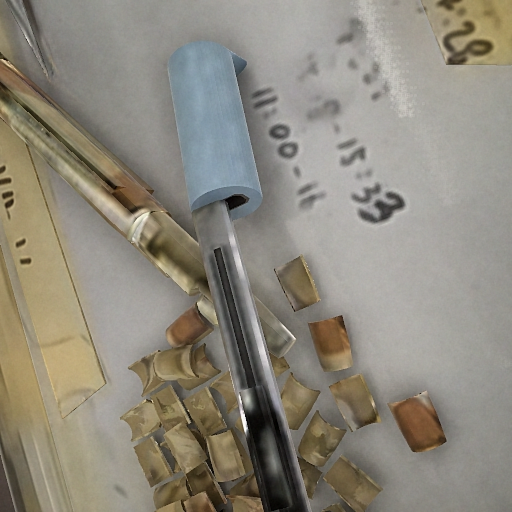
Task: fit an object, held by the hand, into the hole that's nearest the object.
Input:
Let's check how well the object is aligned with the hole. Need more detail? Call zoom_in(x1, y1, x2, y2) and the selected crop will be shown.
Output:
zoom_in(130, 170, 280, 320)
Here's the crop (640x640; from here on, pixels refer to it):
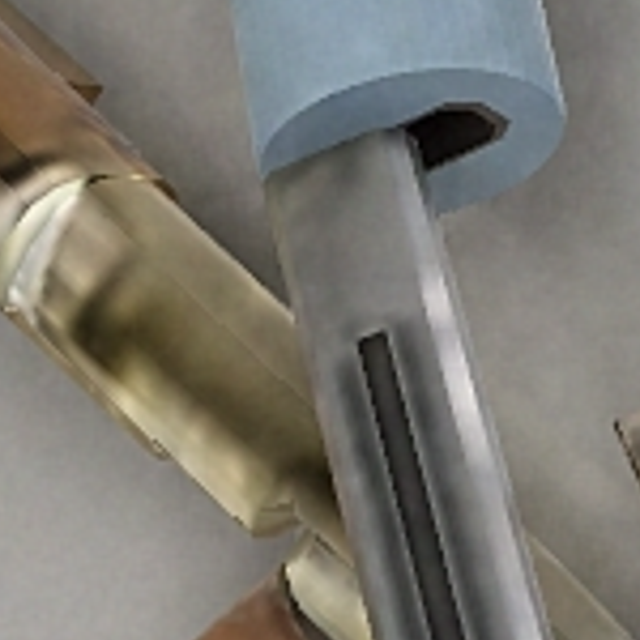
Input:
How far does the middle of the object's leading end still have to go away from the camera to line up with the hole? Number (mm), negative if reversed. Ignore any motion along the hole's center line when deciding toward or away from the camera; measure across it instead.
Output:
1.4
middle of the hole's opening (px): (413, 149)
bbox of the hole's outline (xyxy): [333, 108, 494, 189]
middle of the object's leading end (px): (339, 163)
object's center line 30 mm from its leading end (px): (452, 601)
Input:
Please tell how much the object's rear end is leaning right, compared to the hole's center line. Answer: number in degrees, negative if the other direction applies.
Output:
4
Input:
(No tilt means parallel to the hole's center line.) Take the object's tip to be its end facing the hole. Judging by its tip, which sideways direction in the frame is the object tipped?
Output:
Left
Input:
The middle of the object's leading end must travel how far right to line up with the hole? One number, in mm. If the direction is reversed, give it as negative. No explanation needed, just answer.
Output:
4.8
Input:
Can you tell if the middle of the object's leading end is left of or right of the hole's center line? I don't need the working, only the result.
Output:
left
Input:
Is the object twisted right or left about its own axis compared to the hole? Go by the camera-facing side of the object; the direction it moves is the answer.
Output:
right
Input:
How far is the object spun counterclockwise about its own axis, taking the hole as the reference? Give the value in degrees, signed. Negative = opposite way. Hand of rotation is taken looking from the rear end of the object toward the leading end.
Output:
-11
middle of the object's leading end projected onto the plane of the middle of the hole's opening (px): (337, 152)
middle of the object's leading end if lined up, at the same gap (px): (415, 160)
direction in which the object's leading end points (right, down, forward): [-0.25, -0.90, 0.36]
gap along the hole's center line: 0.8 mm
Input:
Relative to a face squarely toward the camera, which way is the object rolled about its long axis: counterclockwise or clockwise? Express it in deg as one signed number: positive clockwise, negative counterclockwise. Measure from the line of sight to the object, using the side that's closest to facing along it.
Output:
-17
